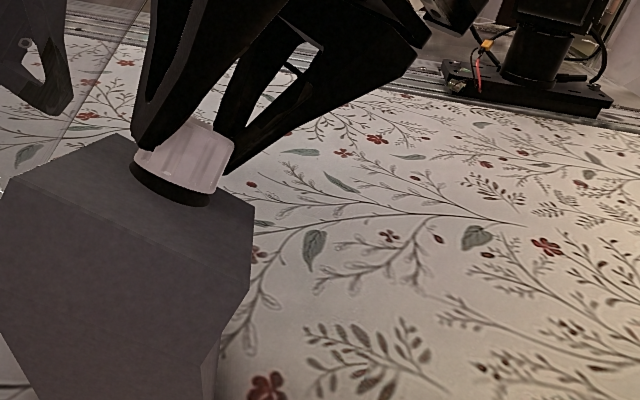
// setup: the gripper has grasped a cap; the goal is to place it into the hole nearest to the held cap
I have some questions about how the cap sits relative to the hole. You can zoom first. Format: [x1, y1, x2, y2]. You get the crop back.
[100, 70, 270, 240]
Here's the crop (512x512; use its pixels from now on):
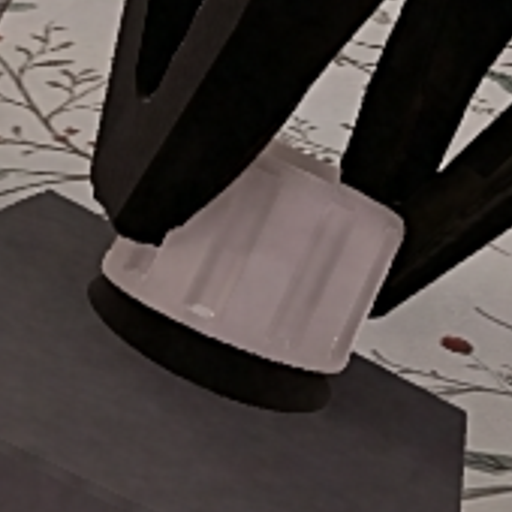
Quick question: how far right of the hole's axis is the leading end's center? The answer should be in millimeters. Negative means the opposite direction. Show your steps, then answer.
Leading end at x=227, y=317, hole at x=215, y=341
Gap along the axis ≈ 3.2 mm
Pushed straight in, it lands at x=214, y=340
Its miss has a component of 1.1 px left
Scale that way ≈ 9.23 px/mm
Offset = 1.1 / 9.23 = 0.1 mm
=> -0.1
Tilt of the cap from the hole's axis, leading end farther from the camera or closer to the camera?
Closer
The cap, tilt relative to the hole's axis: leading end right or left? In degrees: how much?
Right, 4°
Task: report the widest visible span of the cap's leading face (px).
263 px
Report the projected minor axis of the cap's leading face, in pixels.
45 px
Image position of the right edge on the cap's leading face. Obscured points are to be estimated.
x=344, y=367
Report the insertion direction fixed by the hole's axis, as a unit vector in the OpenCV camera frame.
[-0.53, 0.82, 0.20]
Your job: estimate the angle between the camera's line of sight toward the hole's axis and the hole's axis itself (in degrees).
70°
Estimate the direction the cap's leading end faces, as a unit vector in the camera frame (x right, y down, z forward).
[-0.45, 0.89, 0.08]
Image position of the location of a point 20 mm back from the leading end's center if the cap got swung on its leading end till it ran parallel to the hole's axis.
x=310, y=167
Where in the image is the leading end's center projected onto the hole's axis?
x=228, y=317
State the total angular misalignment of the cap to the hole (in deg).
9°
